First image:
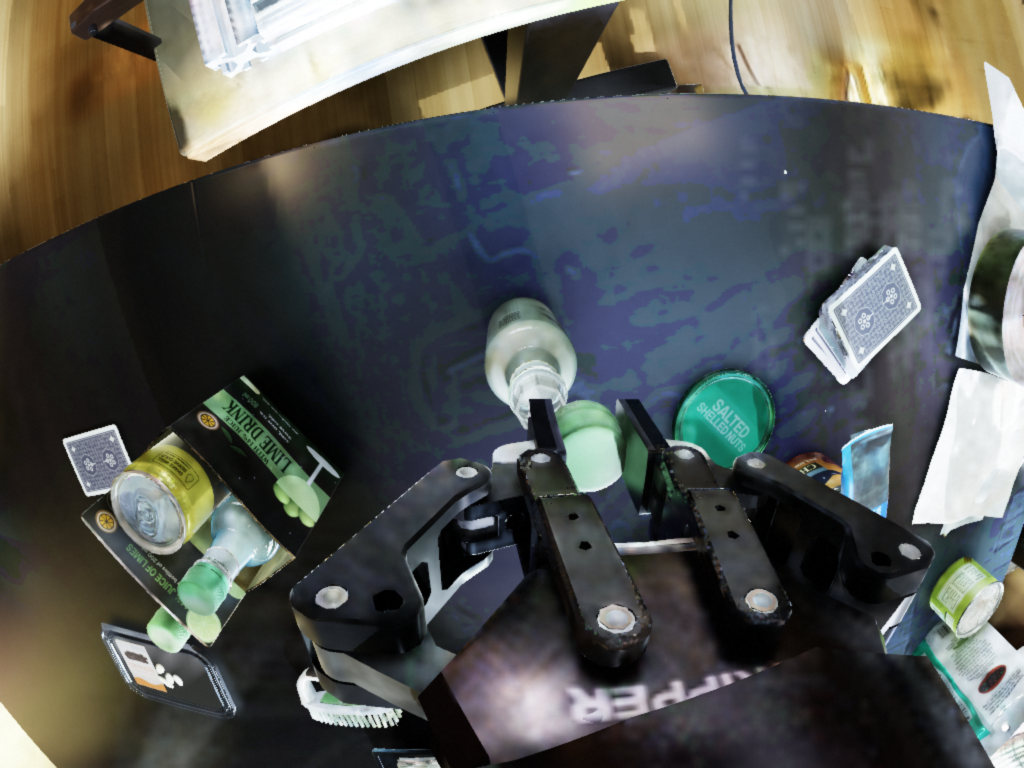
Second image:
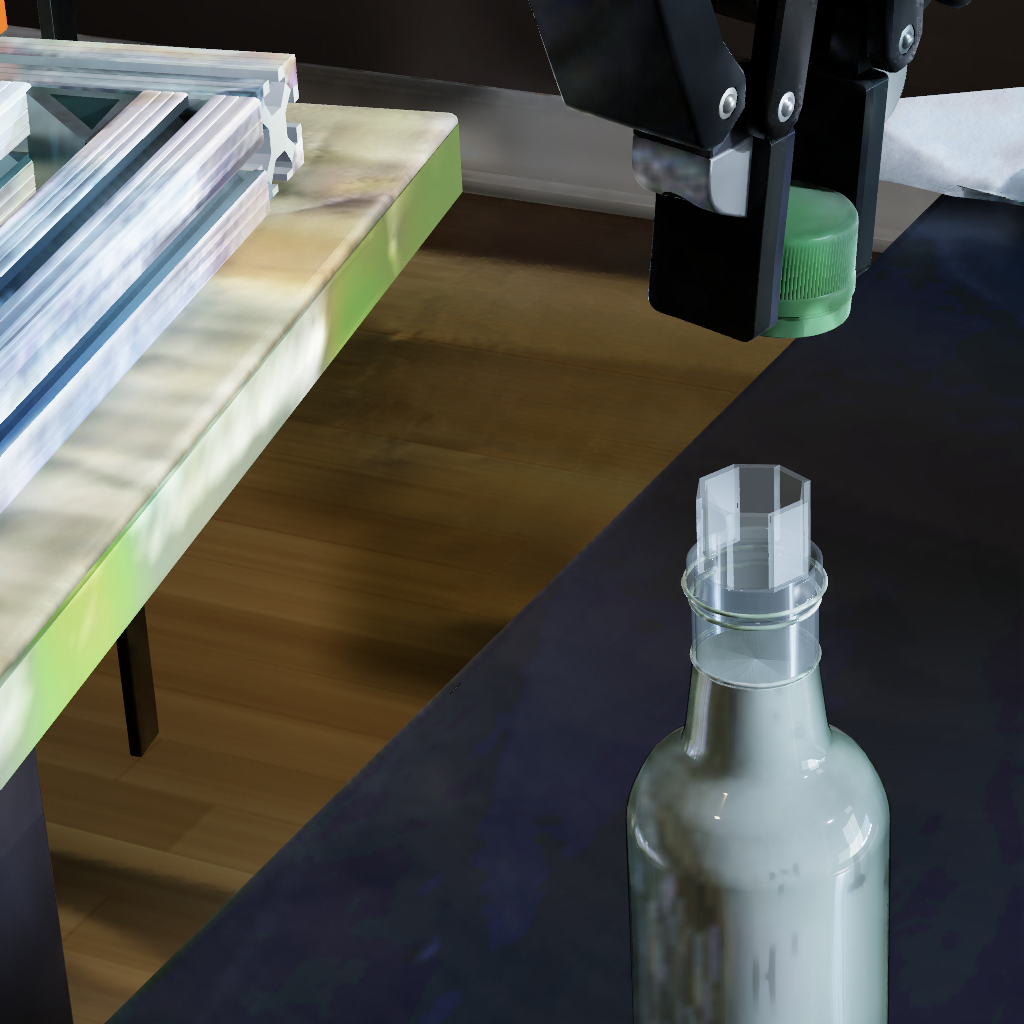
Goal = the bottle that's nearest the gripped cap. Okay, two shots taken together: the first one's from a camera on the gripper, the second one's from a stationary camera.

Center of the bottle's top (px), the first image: (541, 409)
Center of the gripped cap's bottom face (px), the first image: (581, 433)
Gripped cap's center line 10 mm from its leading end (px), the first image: (586, 447)
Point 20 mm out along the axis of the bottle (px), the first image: (545, 428)
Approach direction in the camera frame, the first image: [-0.02, -0.29, 0.96]
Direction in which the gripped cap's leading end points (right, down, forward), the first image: [-0.04, -0.37, 0.93]
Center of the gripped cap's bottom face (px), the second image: (777, 305)
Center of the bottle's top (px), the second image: (753, 490)
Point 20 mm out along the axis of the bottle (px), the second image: (752, 386)
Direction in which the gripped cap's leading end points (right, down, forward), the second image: [-0.02, 0.86, 0.51]
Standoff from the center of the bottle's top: 30.1 mm
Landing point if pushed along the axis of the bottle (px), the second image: (778, 461)
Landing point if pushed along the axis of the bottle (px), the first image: (570, 404)
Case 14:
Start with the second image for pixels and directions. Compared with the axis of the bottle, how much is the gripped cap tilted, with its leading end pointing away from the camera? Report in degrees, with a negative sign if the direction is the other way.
2
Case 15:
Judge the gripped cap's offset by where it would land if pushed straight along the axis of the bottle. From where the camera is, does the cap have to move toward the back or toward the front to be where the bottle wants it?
front
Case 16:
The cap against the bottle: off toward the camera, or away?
away
